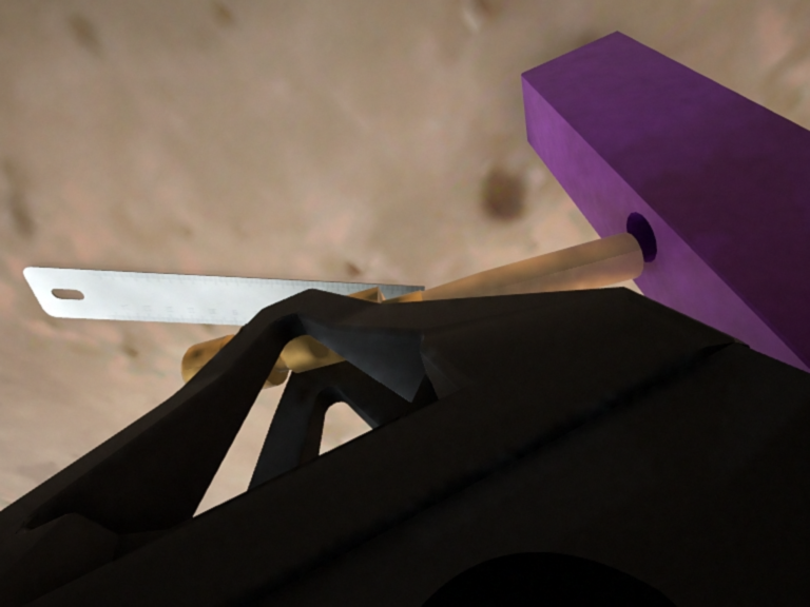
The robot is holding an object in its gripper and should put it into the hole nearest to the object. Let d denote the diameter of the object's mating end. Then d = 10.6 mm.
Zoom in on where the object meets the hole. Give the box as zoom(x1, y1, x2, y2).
zoom(460, 130, 750, 420)
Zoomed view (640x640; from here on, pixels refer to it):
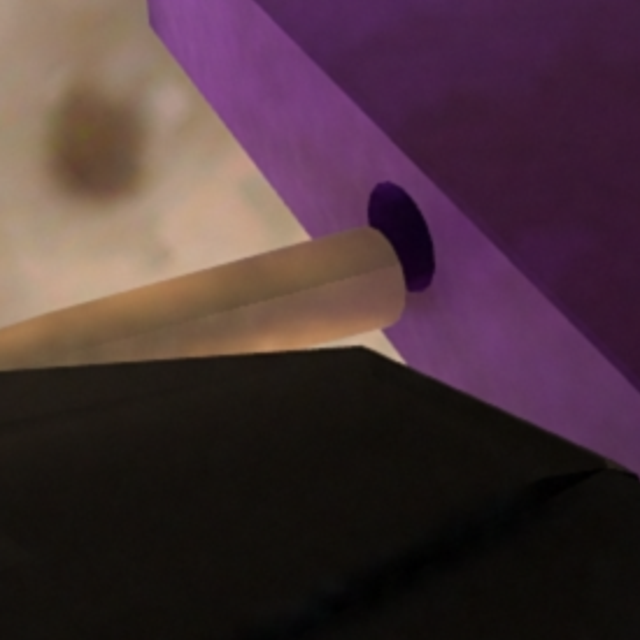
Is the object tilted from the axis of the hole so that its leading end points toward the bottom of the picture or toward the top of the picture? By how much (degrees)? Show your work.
Leading end at x=373, y=276
30 mm back along its center line: x=84, y=354
If it were straight, that would be at x=86, y=370
The difference has a component of 16.3 px toward the top of the picture
At about 9.24 px/mm, that's 16.3 / 9.24 = 1.8 mm
Its tail end leans asin(1.8 / 30) = 3° that way, so its leading end points toward the bottom of the picture
Answer: Down, 3°
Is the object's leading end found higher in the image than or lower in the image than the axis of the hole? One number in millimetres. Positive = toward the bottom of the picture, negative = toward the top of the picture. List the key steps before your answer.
Leading end at x=373, y=276, hole at x=399, y=237
Gap along the axis ≈ 3.4 mm
Pushed straight in, it lands at x=407, y=264
Its miss has a component of 28.6 px toward the bottom of the picture
Scale that way ≈ 9.83 px/mm
Offset = 28.6 / 9.83 = 2.9 mm
Answer: +2.9
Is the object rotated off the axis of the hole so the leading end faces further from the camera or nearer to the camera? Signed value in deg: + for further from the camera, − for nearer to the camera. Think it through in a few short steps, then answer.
If it were straight, the object would be seen about 68° from end-on
It's seen about 63° from end-on
Its tail end leans 68 - 63 = 5° nearer to the camera, so its leading end points further from the camera
Answer: +5
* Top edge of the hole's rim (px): x=378, y=182
